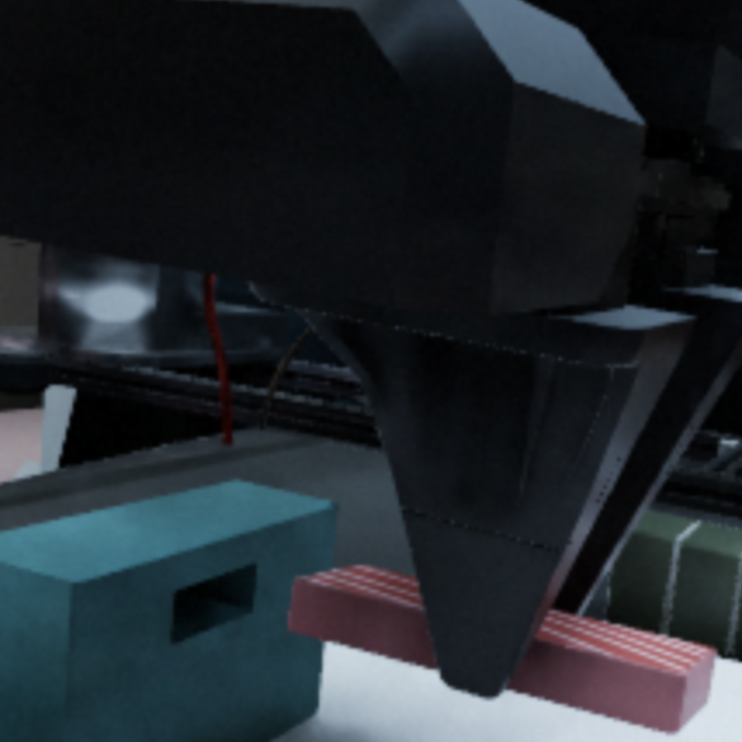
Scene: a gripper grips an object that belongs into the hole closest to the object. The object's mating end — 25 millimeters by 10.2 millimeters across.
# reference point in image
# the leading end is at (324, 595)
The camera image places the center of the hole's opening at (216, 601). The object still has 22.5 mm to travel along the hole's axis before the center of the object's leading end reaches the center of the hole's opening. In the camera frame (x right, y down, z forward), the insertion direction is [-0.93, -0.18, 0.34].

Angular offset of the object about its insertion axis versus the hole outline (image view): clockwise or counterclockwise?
clockwise

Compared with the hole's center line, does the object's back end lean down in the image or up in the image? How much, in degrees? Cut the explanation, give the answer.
0°

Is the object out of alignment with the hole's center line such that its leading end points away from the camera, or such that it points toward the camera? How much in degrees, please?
Away, 1°

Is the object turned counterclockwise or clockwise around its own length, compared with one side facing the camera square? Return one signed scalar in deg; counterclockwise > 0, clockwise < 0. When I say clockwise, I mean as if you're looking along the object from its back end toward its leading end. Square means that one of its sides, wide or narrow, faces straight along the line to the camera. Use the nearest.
+15
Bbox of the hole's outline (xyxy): [170, 562, 257, 645]
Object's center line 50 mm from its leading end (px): (561, 655)

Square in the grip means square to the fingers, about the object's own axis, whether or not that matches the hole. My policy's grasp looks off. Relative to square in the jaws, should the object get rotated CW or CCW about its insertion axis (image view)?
CCW
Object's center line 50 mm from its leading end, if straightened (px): (563, 657)
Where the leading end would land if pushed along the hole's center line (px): (229, 570)
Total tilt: 1°
